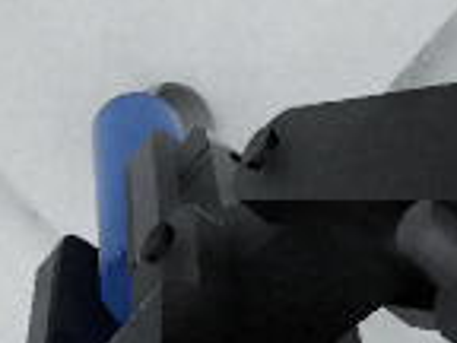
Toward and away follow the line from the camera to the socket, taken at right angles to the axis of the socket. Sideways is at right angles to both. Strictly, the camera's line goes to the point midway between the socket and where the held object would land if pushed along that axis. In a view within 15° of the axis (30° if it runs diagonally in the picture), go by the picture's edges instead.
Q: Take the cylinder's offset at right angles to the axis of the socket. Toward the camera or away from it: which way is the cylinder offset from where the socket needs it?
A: Away
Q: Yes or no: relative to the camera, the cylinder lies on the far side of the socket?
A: Yes
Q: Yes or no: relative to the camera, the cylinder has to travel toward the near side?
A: Yes
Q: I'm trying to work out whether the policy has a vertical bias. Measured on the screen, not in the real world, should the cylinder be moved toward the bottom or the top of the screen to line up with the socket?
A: Bottom
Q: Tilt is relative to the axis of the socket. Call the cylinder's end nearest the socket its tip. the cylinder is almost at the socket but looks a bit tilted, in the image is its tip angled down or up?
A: its tip is angled up.
